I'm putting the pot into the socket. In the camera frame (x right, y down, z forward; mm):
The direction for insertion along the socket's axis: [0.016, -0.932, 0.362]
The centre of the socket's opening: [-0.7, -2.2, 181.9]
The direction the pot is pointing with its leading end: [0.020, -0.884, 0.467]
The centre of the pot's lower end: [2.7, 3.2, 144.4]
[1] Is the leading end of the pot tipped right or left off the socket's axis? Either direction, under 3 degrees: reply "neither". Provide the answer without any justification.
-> neither

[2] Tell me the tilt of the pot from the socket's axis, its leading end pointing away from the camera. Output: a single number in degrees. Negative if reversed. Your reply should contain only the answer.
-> 7

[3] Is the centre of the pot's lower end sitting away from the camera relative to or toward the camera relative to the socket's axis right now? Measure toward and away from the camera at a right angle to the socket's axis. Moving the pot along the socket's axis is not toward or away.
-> toward

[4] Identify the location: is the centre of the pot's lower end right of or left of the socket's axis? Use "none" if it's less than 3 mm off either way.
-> right
